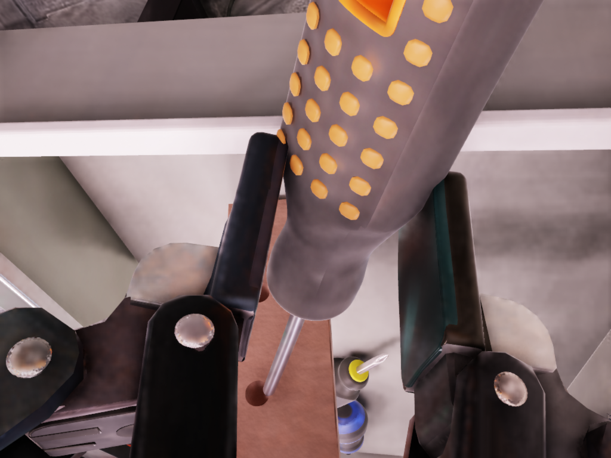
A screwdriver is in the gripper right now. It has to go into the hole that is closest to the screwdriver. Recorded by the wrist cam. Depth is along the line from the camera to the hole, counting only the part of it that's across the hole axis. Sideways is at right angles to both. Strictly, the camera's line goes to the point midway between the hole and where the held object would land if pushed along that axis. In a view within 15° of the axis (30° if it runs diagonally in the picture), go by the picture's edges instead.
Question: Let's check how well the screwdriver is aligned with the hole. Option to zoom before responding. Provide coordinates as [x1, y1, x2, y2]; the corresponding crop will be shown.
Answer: [220, 350, 320, 450]
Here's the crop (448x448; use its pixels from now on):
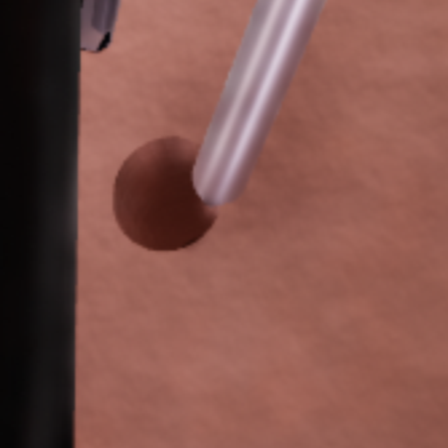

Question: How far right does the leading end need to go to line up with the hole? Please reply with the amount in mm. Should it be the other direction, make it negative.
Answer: -3.0

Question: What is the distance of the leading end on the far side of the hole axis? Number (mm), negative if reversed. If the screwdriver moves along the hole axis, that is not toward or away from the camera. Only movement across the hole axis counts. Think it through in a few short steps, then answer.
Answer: Leading end at (211, 198), hole at (167, 193)
Gap along the axis ≈ 8.9 mm
Pushed straight in, it lands at (226, 232)
Its miss has a component of 62.4 px toward the camera
Scale that way ≈ 11.69 px/mm
Offset = 62.4 / 11.69 = 5.3 mm
Final answer: -5.3

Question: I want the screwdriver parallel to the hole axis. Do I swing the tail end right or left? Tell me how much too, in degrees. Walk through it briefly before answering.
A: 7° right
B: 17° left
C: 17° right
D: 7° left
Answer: Leading end at (211, 198)
20 mm back along its center line: (252, 93)
If it were straight, that would be at (172, 110)
The difference has a component of 80.1 px right
At about 13.98 px/mm, that's 80.1 / 13.98 = 5.7 mm
Its tail end leans asin(5.7 / 20) = 17° that way, so its leading end points left
Final answer: B

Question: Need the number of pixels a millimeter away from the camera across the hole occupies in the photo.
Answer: 11.5

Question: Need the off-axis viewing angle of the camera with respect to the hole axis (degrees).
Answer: 20

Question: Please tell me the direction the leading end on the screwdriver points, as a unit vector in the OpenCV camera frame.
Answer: [-0.20, 0.62, 0.76]
